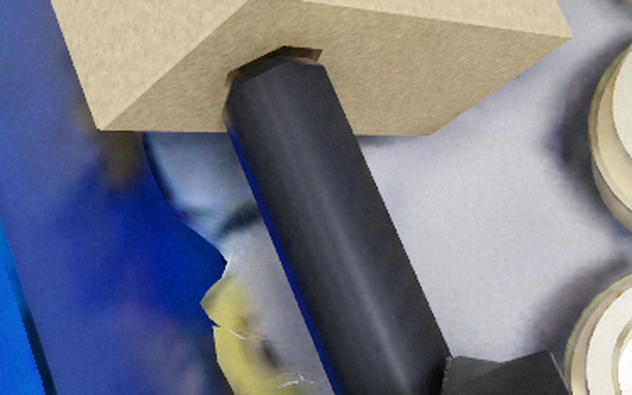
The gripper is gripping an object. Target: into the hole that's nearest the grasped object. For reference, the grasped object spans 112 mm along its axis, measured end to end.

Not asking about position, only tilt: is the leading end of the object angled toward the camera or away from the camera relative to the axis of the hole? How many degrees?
1 deg away
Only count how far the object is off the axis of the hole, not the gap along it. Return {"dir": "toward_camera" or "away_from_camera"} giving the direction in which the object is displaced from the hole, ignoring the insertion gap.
{"dir": "toward_camera"}
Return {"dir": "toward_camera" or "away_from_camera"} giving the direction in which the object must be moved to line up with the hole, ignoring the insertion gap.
{"dir": "away_from_camera"}
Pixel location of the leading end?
(267, 79)
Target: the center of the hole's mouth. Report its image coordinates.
(270, 75)
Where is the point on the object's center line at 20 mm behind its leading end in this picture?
(317, 198)
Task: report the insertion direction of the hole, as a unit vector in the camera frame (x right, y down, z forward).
[-0.37, -0.89, 0.29]
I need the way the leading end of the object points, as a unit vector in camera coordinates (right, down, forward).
[-0.37, -0.88, 0.30]
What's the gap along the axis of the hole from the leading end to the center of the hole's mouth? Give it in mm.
1.2 mm
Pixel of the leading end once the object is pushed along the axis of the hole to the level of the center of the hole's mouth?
(264, 72)
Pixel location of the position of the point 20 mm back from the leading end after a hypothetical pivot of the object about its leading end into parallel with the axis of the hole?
(316, 199)
